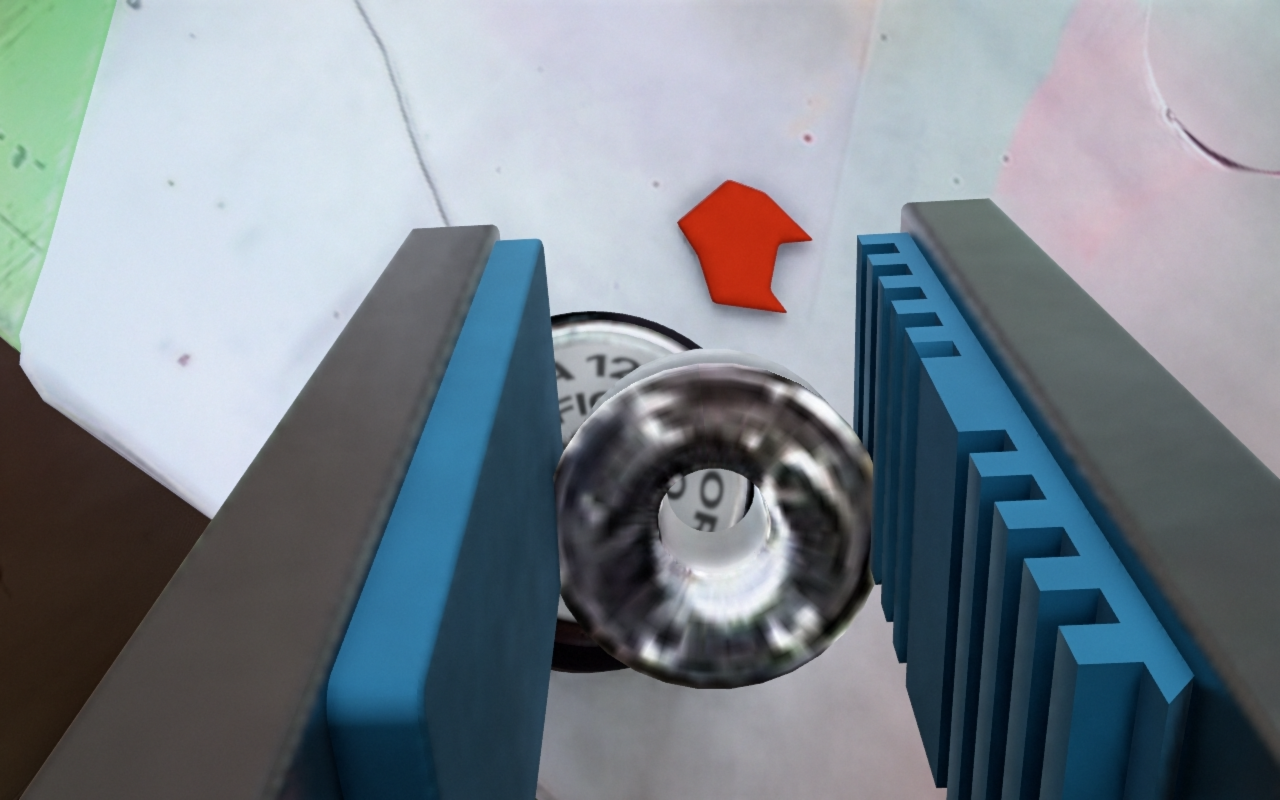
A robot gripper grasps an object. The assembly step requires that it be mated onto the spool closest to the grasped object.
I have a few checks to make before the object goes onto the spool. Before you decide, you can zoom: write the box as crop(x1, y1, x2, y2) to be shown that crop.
crop(250, 70, 980, 800)
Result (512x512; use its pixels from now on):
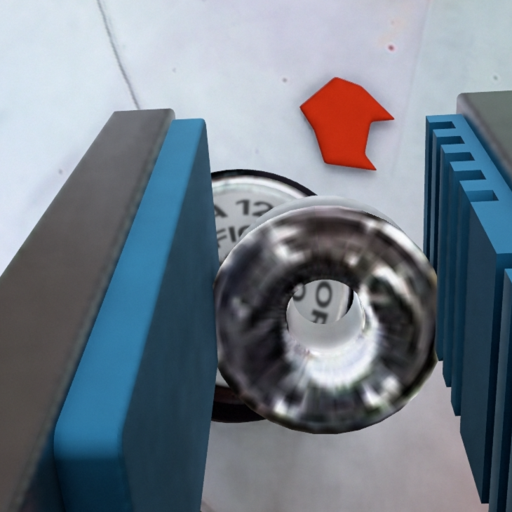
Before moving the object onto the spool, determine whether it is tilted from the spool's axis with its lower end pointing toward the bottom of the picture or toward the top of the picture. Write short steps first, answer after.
Lower end at (323, 294)
10 mm back along its center line: (326, 324)
If it were straight, that would be at (337, 286)
The difference has a component of 37.9 px toward the bottom of the picture
At about 10.92 px/mm, that's 37.9 / 10.92 = 3.5 mm
Its top leans asin(3.5 / 10) = 20° that way, so its lower end points toward the top of the picture
Answer: Up
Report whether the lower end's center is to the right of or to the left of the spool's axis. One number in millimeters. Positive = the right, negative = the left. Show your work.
Lower end at (323, 294), spool at (243, 287)
Gap along the axis ≈ 29.6 mm
Pushed straight on, it lands at (295, 310)
Its miss has a component of 52.8 px to the right
Scale that way ≈ 7.23 px/mm
Offset = 52.8 / 7.23 = 7.3 mm
Answer: 7.3
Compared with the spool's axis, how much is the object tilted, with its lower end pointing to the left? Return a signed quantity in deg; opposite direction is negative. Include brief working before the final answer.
Lower end at (323, 294)
10 mm back along its center line: (326, 324)
If it were straight, that would be at (337, 286)
The difference has a component of 10.4 px to the left
At about 10.82 px/mm, that's 10.4 / 10.82 = 1.0 mm
Its top leans asin(1.0 / 10) = 6° that way, so its lower end points to the right
Answer: -6
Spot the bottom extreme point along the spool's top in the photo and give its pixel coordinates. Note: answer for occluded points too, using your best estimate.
(242, 405)
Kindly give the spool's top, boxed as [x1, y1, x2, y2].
[127, 175, 357, 403]
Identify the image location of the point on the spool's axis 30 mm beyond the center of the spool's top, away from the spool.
(252, 263)
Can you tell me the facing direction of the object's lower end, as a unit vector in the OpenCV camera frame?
[0.03, -0.20, 0.98]
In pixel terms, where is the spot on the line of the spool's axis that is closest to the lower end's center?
(252, 263)
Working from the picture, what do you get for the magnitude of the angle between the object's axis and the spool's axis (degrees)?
21
